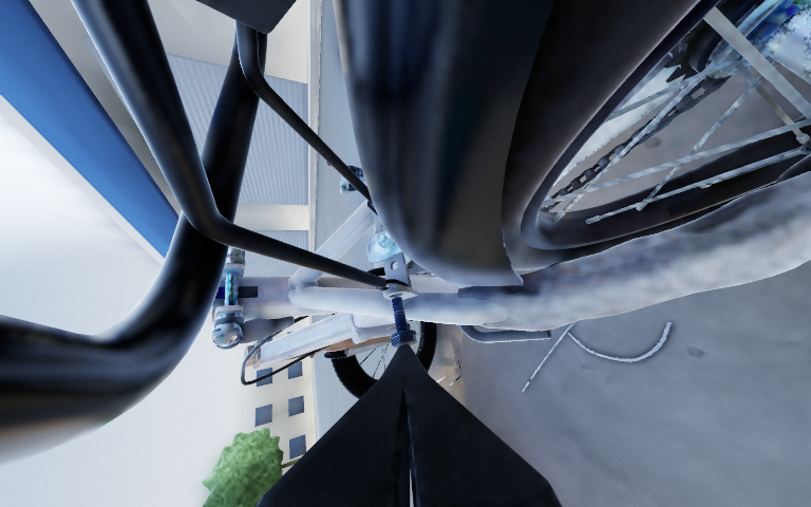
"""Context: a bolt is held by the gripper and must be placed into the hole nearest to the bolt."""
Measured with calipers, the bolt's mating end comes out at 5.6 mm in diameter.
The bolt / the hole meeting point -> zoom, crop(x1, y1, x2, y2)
crop(330, 260, 440, 370)
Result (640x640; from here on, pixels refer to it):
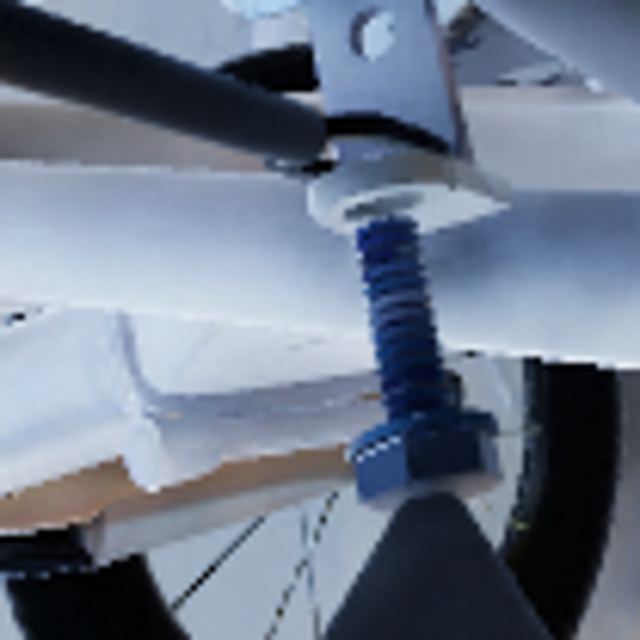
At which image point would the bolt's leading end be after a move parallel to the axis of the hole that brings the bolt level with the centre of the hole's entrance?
[380, 205]
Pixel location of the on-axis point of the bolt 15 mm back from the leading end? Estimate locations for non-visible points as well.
[417, 406]
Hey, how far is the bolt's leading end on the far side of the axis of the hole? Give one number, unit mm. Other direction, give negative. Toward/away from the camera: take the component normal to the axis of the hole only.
0
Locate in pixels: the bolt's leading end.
[385, 230]
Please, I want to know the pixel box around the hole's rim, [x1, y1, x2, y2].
[342, 192, 424, 219]
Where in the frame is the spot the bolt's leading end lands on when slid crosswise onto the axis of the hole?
[388, 231]
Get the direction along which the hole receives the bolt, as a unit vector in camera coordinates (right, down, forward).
[-0.21, -0.89, 0.41]
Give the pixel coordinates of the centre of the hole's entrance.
[383, 206]
